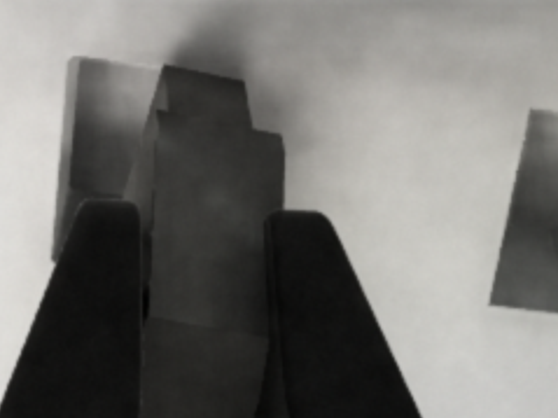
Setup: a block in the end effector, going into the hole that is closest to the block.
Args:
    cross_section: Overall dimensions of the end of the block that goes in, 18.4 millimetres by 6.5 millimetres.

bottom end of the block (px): (172, 172)
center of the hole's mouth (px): (107, 168)
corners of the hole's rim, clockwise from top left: (68, 55), (166, 67), (143, 274), (50, 263)
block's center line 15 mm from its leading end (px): (184, 287)
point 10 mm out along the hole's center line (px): (93, 242)
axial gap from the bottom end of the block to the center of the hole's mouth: 1.1 mm
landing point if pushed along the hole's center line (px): (173, 165)
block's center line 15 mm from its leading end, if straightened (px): (158, 289)

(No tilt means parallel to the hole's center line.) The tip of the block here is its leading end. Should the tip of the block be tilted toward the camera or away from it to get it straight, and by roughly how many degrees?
Toward the camera, 1.6°

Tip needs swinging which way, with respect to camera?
Toward the camera.

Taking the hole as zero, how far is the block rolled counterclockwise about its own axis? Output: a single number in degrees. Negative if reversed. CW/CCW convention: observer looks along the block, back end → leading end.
-9.6

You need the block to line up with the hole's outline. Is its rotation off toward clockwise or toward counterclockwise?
It's off toward clockwise.

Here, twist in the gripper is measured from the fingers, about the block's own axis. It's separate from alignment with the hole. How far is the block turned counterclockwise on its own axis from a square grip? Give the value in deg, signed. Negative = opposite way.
-8.9

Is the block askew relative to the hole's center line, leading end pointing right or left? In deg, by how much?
6.8° left

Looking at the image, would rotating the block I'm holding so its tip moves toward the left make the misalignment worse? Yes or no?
Yes

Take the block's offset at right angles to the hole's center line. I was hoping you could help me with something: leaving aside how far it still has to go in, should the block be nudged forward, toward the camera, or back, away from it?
back

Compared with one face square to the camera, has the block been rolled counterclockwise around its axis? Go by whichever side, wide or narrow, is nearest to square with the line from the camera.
no
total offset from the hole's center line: 5.3 mm
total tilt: 7.0°
